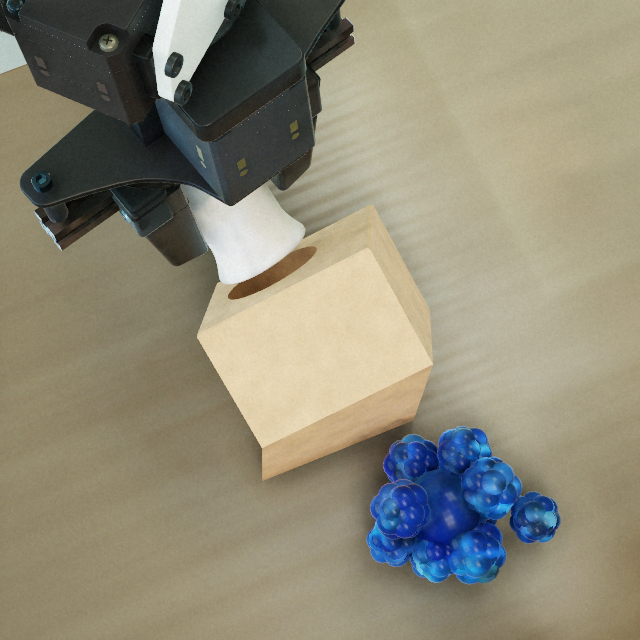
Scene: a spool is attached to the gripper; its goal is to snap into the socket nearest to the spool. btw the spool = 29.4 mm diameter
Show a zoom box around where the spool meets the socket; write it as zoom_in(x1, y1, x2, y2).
zoom_in(220, 180, 370, 330)
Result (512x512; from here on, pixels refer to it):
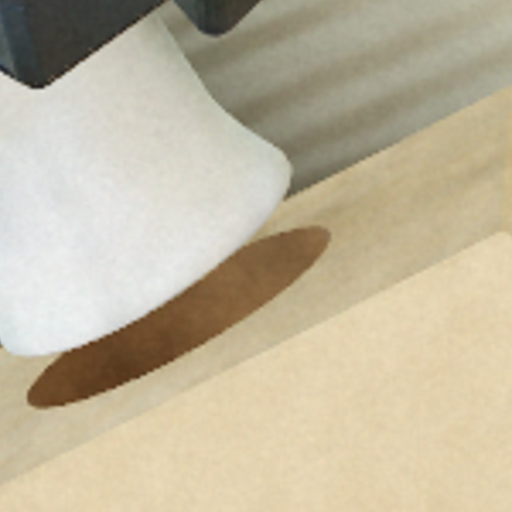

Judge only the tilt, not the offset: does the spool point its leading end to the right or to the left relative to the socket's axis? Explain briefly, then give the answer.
Leading end at (148, 257)
10 mm back along its center line: (87, 164)
If it were straight, that would be at (92, 158)
The difference has a component of 6.8 px to the left
At about 11.61 px/mm, that's 6.8 / 11.61 = 0.6 mm
Its tail end leans asin(0.6 / 10) = 3° that way, so its leading end points to the right
So: Right

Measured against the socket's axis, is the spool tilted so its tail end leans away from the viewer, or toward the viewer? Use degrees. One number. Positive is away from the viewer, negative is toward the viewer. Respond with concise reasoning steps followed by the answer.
If it were straight, the spool would be seen about 79° from end-on
It's seen about 74° from end-on
Its tail end leans 79 - 74 = 5° toward the viewer, so its leading end points away from the viewer
So: -5
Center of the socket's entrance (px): (178, 316)
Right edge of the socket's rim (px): (329, 230)
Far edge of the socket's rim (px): (161, 286)
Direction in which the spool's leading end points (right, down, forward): [0.51, 0.79, 0.33]
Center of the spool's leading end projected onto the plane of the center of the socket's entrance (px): (178, 310)
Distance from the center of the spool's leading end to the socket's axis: 2.0 mm
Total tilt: 6°
